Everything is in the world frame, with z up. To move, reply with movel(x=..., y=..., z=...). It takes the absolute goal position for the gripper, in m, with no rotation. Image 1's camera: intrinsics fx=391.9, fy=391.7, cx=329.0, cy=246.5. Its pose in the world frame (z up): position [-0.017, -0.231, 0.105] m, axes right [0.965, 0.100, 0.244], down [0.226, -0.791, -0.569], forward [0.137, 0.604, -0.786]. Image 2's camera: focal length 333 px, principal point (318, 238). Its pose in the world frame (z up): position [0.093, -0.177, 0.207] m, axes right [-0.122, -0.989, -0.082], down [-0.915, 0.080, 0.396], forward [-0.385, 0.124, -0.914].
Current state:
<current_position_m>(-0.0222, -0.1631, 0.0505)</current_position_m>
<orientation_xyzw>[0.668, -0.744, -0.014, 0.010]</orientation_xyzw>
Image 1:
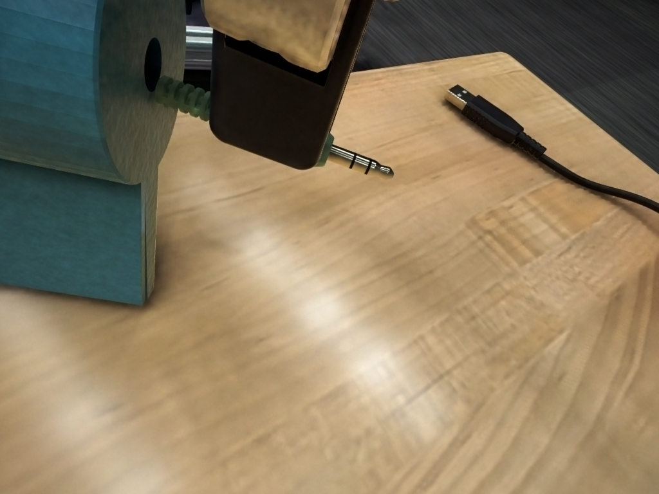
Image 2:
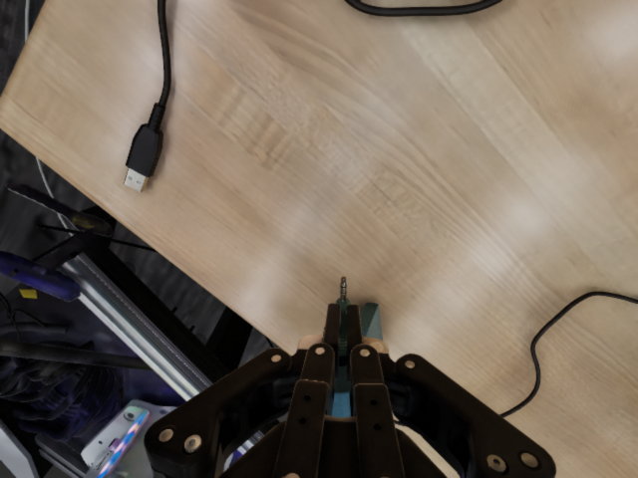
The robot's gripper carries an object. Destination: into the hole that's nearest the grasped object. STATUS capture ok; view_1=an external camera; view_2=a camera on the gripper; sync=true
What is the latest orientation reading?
[0.668, -0.744, -0.014, 0.010]
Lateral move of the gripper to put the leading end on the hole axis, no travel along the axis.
movel(x=-0.0222, y=-0.1627, z=0.0552)
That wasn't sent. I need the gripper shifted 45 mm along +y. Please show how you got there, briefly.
Now at (-0.0222, -0.1631, 0.0505)
Move by (0.0000, 0.0450, 0.0000)
x: -0.0222 + 0.0000 = -0.0222
y: -0.1631 + 0.0450 = -0.1181
z: 0.0505 + 0.0000 = 0.0505
=> movel(x=-0.0222, y=-0.1181, z=0.0505)
